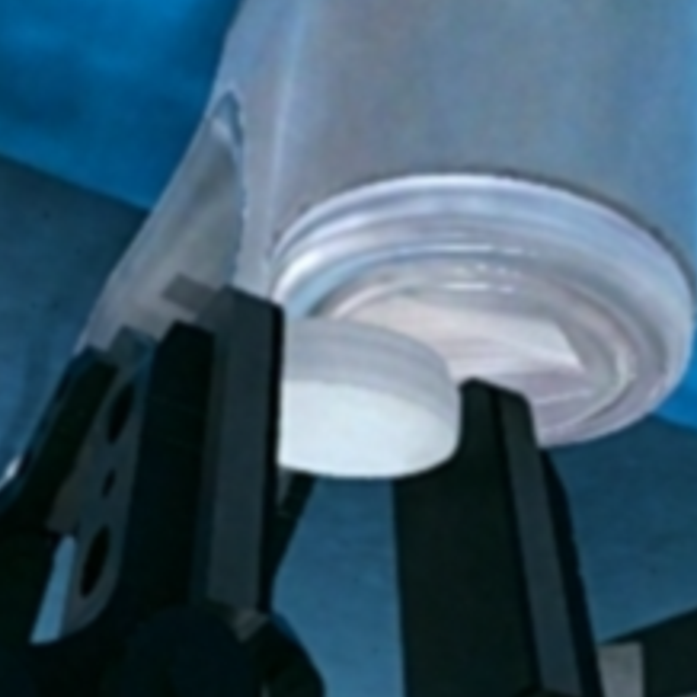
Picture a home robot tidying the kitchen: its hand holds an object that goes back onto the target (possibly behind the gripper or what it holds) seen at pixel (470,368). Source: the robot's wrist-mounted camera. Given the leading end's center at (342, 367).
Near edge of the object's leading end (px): (343, 318)
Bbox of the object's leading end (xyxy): [235, 317, 450, 411]
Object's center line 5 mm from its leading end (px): (337, 406)
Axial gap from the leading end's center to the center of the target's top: 4 mm
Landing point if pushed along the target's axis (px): (346, 341)
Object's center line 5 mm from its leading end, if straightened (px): (336, 404)
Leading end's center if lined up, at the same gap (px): (468, 395)
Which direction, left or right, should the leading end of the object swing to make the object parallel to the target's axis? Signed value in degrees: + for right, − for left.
+2.1
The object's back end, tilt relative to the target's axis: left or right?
Right
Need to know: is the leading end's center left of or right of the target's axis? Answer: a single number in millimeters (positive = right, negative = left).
-16
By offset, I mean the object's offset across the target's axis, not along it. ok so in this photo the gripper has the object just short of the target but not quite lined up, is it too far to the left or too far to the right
too far to the left
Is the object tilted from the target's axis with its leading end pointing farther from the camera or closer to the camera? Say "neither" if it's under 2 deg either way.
Closer
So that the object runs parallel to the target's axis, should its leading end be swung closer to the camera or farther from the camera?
Farther
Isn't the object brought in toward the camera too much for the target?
Yes
